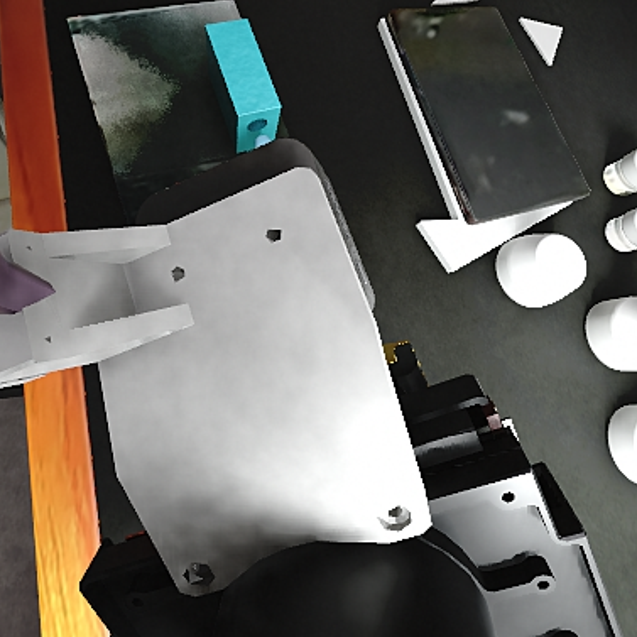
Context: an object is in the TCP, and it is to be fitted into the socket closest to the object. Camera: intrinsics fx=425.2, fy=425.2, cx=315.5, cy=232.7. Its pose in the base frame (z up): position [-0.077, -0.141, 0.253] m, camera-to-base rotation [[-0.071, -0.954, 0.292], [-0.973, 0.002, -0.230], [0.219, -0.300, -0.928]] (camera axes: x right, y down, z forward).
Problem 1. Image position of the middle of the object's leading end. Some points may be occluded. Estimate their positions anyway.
[261, 139]

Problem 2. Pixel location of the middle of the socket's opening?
[257, 125]

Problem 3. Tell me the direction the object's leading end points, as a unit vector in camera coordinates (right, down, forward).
[-0.35, -0.92, 0.19]

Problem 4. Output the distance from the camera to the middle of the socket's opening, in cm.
21.6 cm

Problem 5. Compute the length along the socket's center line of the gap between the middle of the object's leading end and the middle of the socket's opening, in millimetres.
9.2 mm

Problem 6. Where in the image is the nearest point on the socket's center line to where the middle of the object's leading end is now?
[263, 141]

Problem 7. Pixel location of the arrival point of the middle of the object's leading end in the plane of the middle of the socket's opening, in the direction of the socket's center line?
[255, 122]

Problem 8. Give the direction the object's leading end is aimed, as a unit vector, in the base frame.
[0.96, 0.29, 0.03]

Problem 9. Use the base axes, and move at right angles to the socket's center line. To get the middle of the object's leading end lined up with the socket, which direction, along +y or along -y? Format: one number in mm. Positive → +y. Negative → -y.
-1.3

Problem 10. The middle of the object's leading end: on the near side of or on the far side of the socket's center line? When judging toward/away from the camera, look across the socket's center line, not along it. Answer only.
near side

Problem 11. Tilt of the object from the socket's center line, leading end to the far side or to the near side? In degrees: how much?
near side, 2°

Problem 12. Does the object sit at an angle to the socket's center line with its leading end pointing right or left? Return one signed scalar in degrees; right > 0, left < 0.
0

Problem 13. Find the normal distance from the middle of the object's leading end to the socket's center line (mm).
3.2 mm
